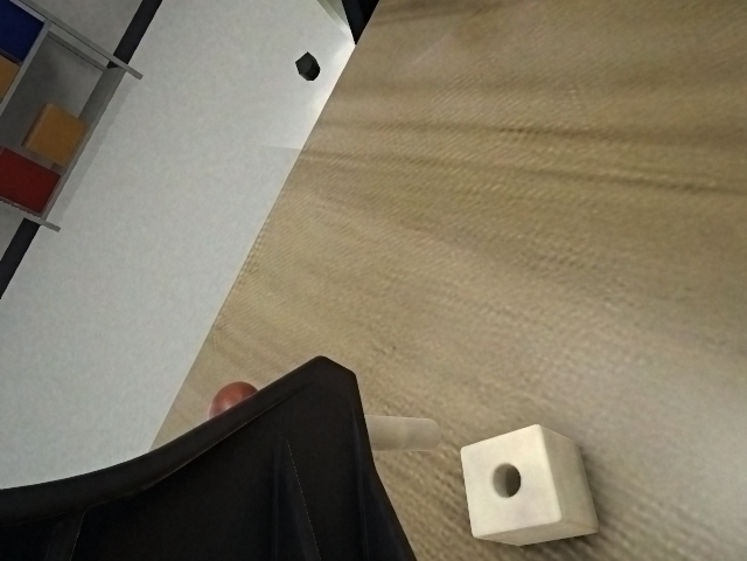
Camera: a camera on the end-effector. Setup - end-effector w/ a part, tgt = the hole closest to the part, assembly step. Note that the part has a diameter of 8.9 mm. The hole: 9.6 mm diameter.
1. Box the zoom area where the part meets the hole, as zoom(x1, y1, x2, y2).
zoom(380, 331, 610, 561)
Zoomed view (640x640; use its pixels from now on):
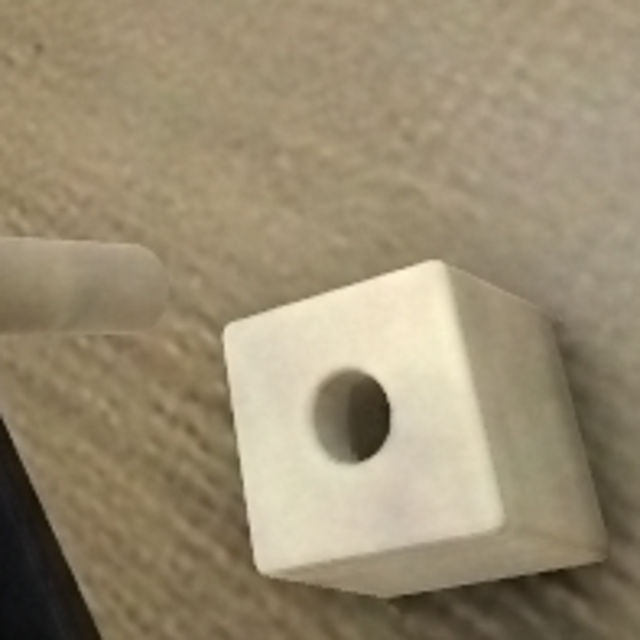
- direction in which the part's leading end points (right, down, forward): [0.65, 0.20, 0.73]

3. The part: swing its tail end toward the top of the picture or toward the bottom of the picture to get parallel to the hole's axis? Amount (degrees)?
10° up
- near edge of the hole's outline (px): (387, 429)
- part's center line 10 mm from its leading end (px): (74, 287)

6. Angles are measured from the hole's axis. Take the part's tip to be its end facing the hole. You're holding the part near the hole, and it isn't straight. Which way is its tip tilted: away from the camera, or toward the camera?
away
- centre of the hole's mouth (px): (347, 415)
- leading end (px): (134, 288)

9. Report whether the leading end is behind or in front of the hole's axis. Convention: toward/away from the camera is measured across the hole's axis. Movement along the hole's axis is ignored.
behind

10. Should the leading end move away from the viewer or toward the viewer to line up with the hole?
toward
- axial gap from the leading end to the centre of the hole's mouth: 33.2 mm
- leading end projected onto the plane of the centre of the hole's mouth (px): (306, 350)
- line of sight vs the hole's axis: 31°
